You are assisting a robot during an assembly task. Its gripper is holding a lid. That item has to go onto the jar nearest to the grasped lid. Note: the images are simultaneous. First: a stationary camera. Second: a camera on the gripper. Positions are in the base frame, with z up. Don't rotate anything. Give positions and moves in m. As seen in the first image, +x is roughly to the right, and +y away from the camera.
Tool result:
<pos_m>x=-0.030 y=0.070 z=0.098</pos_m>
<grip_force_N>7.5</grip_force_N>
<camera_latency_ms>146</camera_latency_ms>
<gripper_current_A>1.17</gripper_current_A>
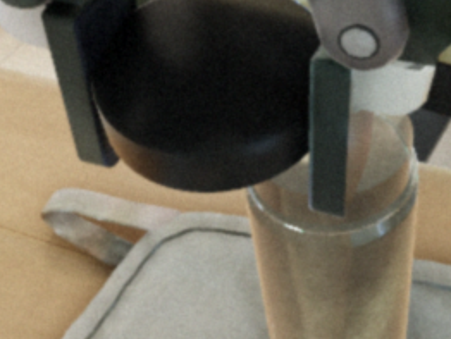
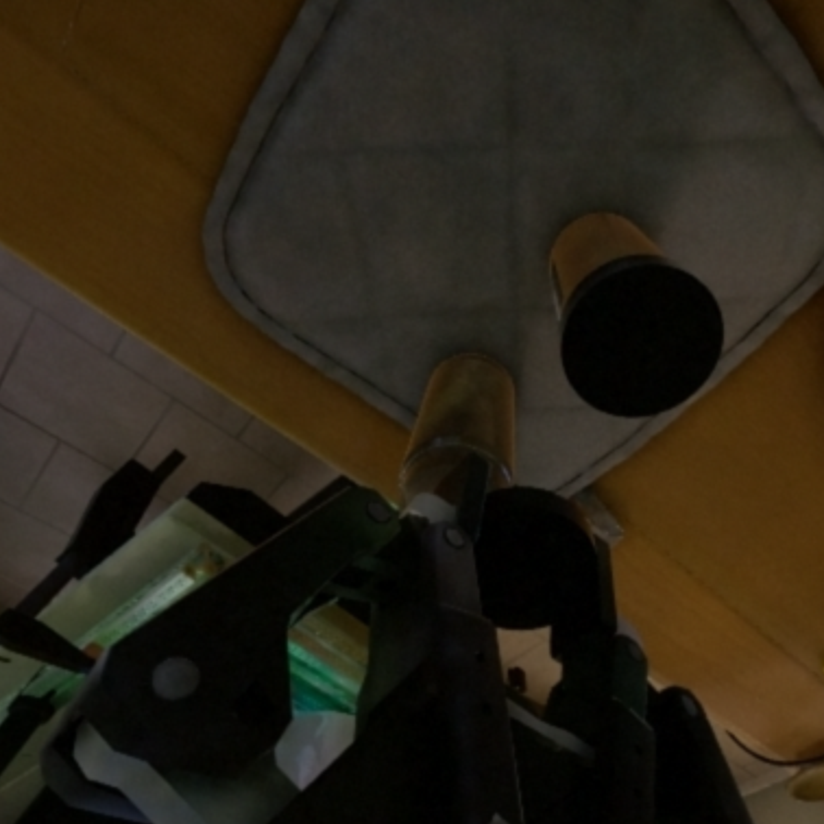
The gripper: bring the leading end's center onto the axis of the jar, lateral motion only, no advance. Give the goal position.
x=-0.008 y=0.074 z=0.098
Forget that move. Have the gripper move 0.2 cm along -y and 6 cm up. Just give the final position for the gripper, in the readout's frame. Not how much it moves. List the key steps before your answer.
Now at x=-0.030 y=0.070 z=0.098
Move by x=0.000 y=-0.002 z=0.060
x: -0.030 + 0.000 = -0.030
y: 0.070 - 0.002 = 0.068
z: 0.098 + 0.060 = 0.158
So: x=-0.030 y=0.068 z=0.158
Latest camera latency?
146 ms
